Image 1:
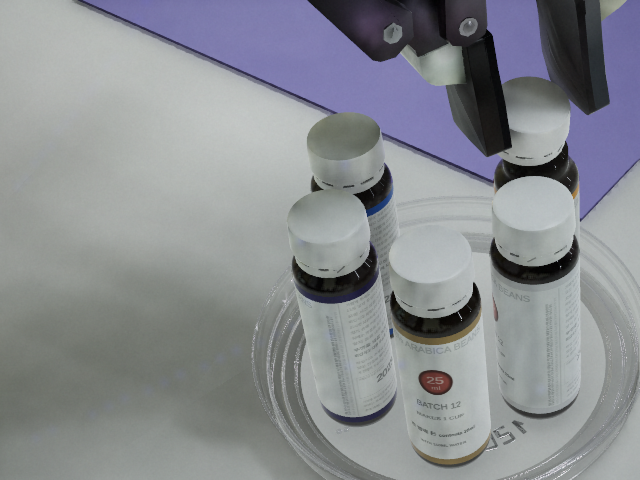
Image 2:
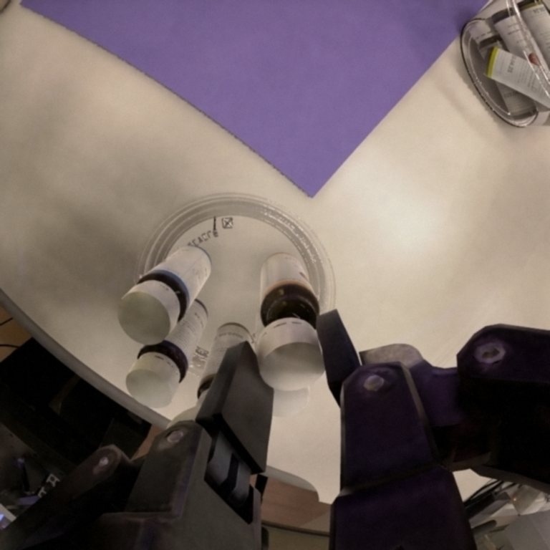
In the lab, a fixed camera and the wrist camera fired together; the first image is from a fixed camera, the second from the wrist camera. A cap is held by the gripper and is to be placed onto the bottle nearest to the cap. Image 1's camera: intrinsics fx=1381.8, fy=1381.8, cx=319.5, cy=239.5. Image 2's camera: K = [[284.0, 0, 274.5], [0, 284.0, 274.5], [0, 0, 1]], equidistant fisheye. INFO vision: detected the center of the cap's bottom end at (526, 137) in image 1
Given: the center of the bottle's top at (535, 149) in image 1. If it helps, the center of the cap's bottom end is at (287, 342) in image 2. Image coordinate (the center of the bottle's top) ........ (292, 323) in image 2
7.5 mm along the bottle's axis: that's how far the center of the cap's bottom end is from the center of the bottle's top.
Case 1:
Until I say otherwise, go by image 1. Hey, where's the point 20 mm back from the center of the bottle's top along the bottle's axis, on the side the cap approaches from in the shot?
(533, 94)

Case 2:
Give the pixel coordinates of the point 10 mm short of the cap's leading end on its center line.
(529, 113)

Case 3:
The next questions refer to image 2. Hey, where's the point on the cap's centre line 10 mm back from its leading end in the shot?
(292, 361)

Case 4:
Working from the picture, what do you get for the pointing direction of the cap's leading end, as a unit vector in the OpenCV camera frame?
[-0.13, -0.42, 0.90]

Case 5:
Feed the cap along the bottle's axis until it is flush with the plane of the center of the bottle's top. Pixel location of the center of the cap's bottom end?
(285, 331)

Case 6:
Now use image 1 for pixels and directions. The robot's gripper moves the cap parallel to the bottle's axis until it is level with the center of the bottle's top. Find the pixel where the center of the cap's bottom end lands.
(527, 158)

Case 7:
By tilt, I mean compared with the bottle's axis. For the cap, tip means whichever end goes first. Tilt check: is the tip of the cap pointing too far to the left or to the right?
left

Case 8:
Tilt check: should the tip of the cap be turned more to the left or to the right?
right

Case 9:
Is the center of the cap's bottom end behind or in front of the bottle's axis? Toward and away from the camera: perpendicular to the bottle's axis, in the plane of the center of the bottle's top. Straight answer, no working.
In front

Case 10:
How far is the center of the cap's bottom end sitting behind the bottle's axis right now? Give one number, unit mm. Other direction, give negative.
-3.5

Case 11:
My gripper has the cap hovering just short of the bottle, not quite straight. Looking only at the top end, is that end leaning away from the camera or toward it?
Toward the camera.

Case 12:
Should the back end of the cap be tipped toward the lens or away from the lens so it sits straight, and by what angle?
Away from the lens, 7.6°
